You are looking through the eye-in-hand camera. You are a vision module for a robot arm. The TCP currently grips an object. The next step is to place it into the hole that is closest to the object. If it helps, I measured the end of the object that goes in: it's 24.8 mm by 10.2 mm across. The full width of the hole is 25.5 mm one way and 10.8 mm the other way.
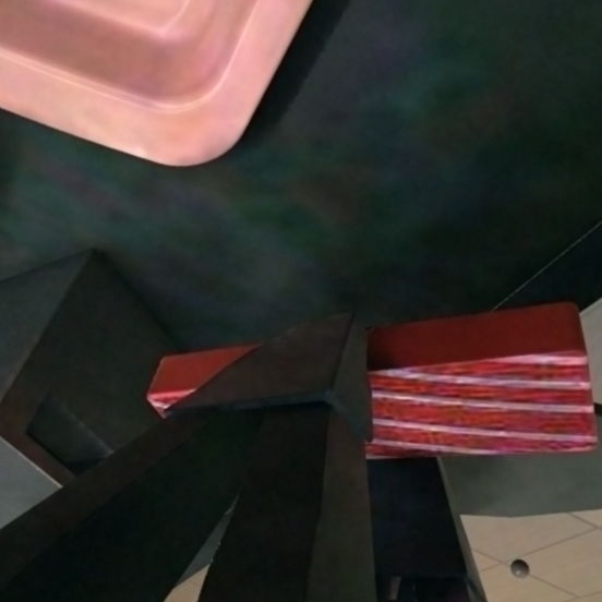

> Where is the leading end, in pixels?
(182, 412)
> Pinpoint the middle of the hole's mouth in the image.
(75, 445)
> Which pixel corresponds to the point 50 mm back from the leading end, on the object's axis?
(426, 392)
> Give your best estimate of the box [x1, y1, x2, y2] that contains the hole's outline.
[24, 390, 118, 497]
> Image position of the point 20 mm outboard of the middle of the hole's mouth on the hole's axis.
(146, 434)
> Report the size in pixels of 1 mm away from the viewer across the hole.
3.4
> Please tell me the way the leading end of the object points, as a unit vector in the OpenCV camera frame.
[-0.89, 0.14, 0.44]
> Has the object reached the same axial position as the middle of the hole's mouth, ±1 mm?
No
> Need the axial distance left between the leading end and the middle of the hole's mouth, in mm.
27 mm
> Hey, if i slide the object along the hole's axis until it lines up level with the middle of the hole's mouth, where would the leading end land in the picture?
(86, 429)
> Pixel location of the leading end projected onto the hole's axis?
(173, 429)
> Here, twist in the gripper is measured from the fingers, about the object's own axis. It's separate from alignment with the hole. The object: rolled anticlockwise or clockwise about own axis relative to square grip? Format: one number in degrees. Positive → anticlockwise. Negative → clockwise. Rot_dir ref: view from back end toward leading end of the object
1.6
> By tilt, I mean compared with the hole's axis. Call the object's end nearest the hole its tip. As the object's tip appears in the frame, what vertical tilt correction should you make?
Tip tilted down
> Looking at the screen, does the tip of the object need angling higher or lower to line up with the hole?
Lower
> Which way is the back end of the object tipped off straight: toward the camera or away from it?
The back end is tipped away from the camera.
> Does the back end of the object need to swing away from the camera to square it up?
No
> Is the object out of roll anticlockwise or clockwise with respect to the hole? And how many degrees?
Anticlockwise, 0.9°
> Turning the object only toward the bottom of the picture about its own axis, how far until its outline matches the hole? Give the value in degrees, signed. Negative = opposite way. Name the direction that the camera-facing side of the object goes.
-0.9
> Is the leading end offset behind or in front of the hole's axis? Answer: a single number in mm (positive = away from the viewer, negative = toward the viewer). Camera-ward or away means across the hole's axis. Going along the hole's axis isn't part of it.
4
